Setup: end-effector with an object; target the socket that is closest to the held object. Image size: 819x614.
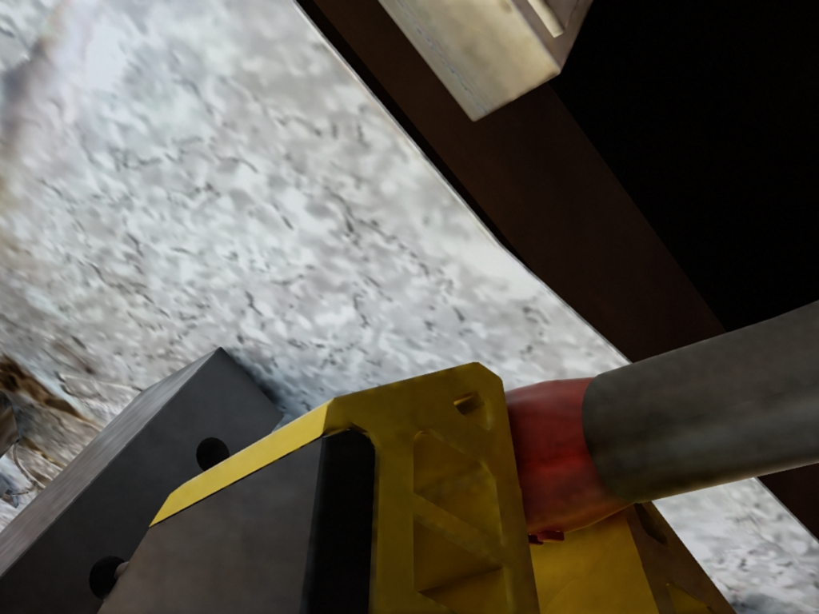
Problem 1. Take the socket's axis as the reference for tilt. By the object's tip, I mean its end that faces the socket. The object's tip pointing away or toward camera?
away

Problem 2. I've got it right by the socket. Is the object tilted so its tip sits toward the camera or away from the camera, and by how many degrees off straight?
Tip away from the camera, 2°
